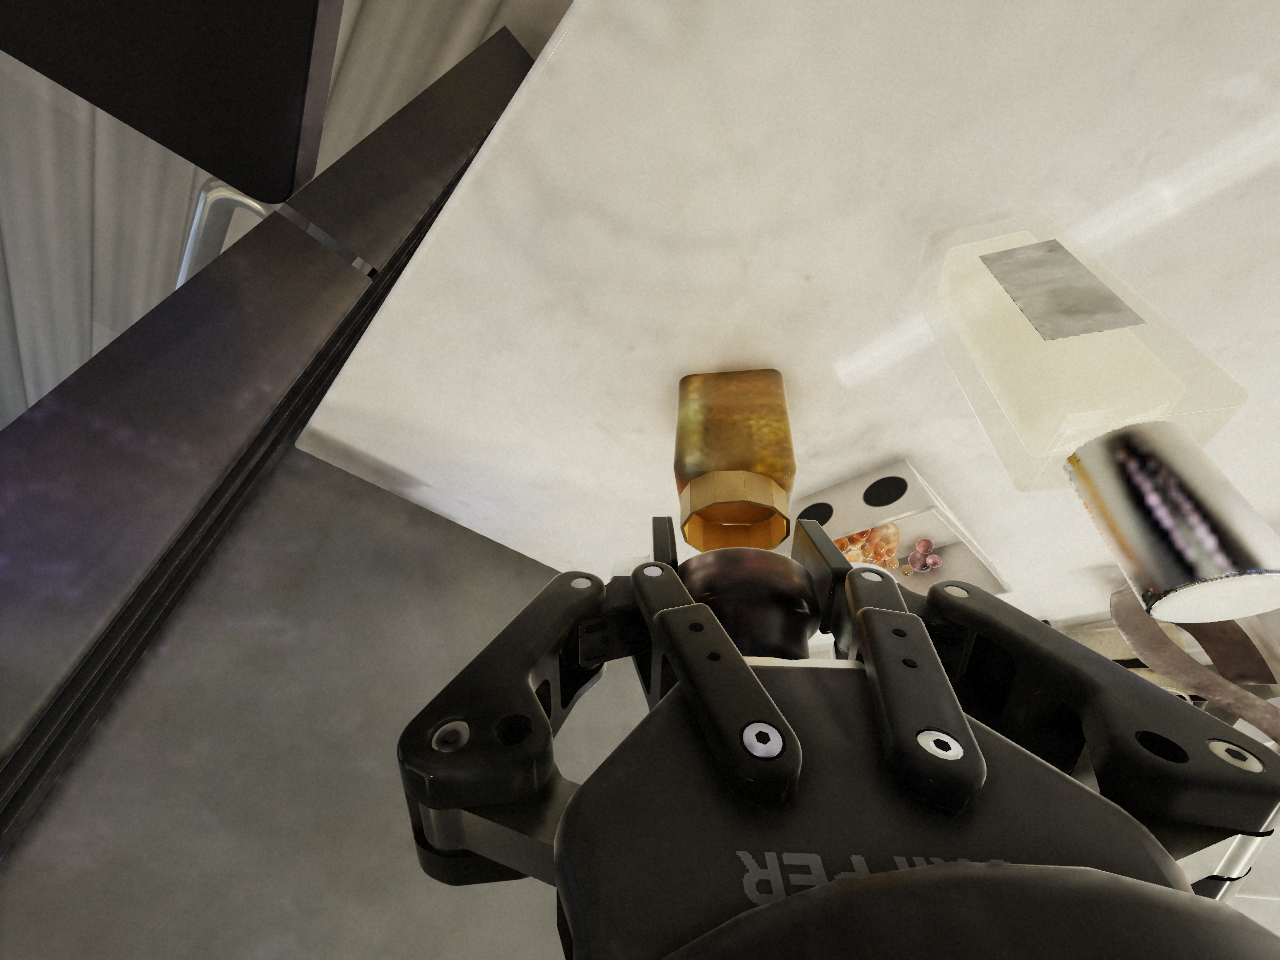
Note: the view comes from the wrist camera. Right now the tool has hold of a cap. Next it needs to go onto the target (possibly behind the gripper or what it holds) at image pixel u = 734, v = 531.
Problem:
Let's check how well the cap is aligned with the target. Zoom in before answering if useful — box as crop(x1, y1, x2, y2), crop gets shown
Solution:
crop(640, 410, 880, 650)
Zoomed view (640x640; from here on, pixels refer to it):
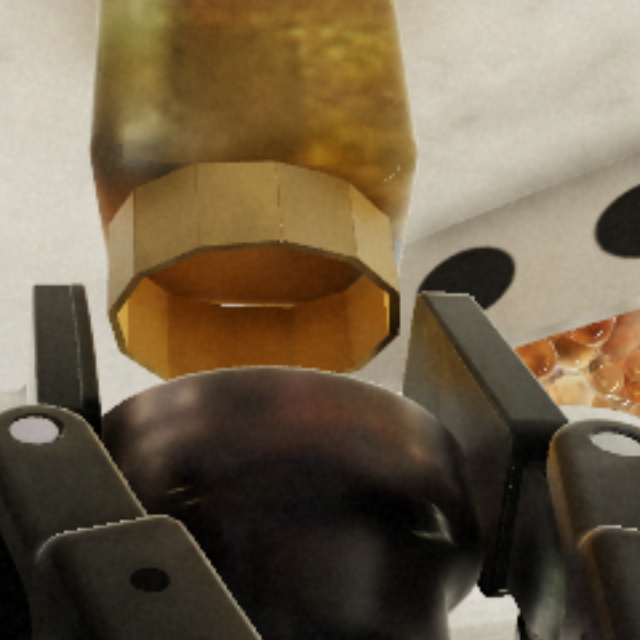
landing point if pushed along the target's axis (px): [253, 312]
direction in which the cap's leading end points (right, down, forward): [0.09, -0.70, 0.71]
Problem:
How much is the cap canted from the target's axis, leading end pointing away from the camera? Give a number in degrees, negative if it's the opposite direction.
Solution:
8
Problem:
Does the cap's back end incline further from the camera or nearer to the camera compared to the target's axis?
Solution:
nearer
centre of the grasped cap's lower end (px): [263, 465]
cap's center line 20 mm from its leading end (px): [274, 621]
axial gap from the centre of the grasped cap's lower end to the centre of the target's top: 22.0 mm
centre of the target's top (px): [253, 324]
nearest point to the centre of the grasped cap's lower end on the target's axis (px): [263, 476]
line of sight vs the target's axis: 58 deg
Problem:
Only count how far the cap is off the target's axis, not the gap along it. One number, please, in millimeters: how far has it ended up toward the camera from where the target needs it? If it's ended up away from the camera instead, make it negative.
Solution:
+3.0 mm
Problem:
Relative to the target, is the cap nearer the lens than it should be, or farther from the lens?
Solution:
Nearer
